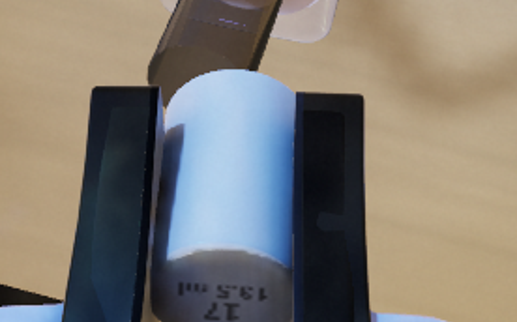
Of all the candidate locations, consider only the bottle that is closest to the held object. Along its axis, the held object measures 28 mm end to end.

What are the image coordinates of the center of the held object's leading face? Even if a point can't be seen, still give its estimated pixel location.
(236, 123)

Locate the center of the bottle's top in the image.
(196, 85)

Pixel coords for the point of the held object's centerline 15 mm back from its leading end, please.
(229, 213)

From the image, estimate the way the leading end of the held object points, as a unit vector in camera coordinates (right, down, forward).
[0.02, -0.65, 0.76]

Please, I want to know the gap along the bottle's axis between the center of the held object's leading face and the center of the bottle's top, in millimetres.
8

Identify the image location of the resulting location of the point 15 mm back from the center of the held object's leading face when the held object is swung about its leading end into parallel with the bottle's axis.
(205, 211)

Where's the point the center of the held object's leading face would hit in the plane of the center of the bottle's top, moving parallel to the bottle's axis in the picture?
(252, 80)

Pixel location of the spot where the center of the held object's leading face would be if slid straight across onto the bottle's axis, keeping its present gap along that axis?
(179, 128)

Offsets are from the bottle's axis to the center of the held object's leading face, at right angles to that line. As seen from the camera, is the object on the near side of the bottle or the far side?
near

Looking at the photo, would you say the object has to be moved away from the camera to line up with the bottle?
Yes

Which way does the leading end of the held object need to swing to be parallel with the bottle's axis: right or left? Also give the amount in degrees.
10° right

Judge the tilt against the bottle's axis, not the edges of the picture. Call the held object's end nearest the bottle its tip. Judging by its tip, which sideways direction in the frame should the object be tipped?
Right

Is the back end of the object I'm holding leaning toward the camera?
Yes.

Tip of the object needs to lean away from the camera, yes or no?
No
